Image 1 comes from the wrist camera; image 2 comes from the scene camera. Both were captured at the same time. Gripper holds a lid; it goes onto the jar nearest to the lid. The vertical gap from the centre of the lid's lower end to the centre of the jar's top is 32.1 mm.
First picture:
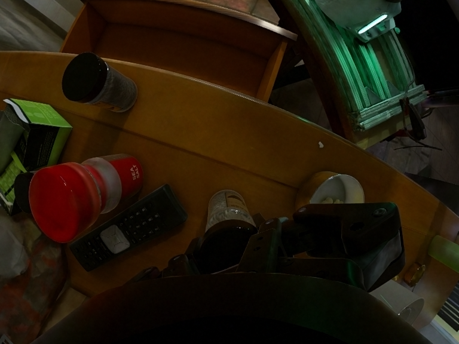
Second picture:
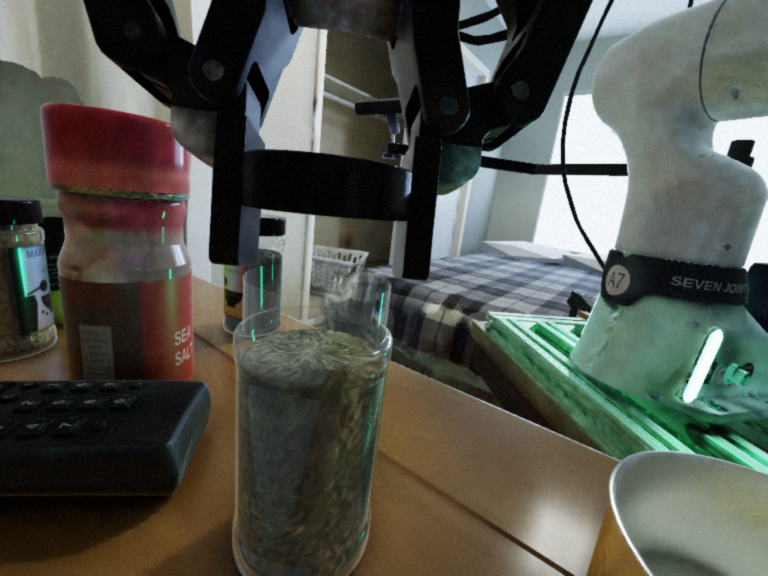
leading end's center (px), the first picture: (232, 248)
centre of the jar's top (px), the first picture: (231, 234)
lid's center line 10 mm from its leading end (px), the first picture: (233, 255)
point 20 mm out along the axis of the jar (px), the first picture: (232, 245)
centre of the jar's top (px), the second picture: (317, 327)
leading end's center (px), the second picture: (328, 212)
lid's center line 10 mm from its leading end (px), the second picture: (330, 175)
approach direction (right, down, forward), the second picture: [-0.11, 0.96, 0.24]
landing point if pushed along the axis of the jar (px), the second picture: (320, 321)
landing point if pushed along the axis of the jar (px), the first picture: (229, 229)

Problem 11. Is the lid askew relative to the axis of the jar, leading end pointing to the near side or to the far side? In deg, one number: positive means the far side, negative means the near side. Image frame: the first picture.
+0.7

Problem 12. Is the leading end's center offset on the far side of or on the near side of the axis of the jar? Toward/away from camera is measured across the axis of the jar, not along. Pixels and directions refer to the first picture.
near side

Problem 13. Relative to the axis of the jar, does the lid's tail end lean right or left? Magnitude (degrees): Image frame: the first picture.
0.9° left
